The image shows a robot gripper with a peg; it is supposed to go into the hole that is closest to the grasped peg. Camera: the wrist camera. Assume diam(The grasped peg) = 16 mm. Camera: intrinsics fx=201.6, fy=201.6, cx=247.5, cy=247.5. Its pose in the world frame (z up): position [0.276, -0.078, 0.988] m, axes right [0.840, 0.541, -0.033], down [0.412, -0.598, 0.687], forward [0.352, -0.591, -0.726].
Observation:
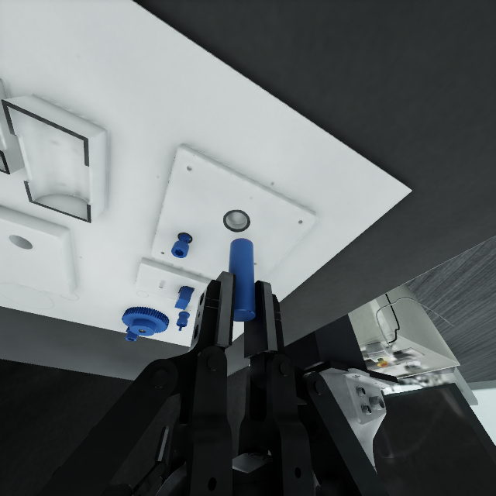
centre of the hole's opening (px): x=236, y=221
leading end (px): x=241, y=245
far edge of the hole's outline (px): x=235, y=229
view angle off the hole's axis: 36.2°
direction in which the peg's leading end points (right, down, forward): [0.00, -0.76, 0.65]
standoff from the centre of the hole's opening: 2.99 cm
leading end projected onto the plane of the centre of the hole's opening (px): x=243, y=219
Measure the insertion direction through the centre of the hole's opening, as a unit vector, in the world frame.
[0.00, 0.00, -1.00]
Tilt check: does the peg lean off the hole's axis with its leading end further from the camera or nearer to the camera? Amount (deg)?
nearer, 5.4°
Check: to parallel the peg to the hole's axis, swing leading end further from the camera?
yes
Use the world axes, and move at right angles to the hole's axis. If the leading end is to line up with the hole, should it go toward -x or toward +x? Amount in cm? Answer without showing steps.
-x, 0.42 cm
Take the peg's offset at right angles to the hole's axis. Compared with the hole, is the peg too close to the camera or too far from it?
Too close
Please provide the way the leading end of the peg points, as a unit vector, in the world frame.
[-0.08, 0.06, -0.99]
